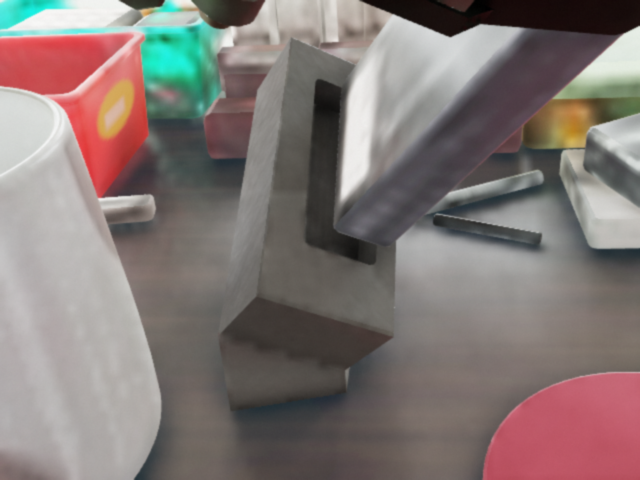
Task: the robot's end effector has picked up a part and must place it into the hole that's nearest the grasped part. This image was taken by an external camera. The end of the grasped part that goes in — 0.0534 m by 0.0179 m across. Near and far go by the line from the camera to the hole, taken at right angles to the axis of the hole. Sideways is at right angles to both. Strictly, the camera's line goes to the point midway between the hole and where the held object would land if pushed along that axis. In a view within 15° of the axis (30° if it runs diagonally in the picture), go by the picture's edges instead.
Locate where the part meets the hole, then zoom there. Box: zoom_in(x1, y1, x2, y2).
zoom_in(180, 0, 550, 370)
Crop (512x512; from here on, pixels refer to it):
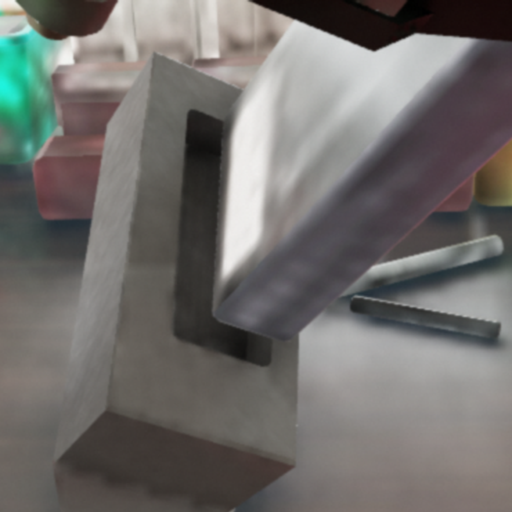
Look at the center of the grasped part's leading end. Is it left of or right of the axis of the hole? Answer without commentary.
right
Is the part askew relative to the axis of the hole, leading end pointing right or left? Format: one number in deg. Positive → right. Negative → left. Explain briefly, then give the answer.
Leading end at [251, 227]
50 mm back along its center line: [389, 69]
If it were straight, that would be at [395, 71]
The difference has a component of 5.5 px left
At about 5.9 px/mm, that's 5.5 / 5.9 = 0.9 mm
Its back end leans asin(0.9 / 50) = 1° that way, so its leading end points right
Answer: 1
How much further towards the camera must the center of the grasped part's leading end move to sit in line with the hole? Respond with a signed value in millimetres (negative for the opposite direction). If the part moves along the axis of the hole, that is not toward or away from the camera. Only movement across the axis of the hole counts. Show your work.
Leading end at [251, 227], hole at [227, 230]
Gap along the axis ≈ 2.1 mm
Pushed straight in, it lands at [246, 232]
Its miss has a component of 11.7 px away from the camera
Scale that way ≈ 3.44 px/mm
Offset = 11.7 / 3.44 = 3.4 mm
Answer: 3.4
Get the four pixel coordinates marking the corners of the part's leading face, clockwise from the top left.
[221, 119], [292, 147], [285, 347], [204, 321]
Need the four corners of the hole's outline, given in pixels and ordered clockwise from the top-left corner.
[188, 106], [280, 144], [271, 369], [164, 334]
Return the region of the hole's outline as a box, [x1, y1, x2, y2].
[164, 106, 280, 369]
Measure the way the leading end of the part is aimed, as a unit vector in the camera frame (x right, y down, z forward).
[-0.43, 0.46, 0.78]
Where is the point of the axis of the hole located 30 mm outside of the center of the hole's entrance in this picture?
[304, 144]
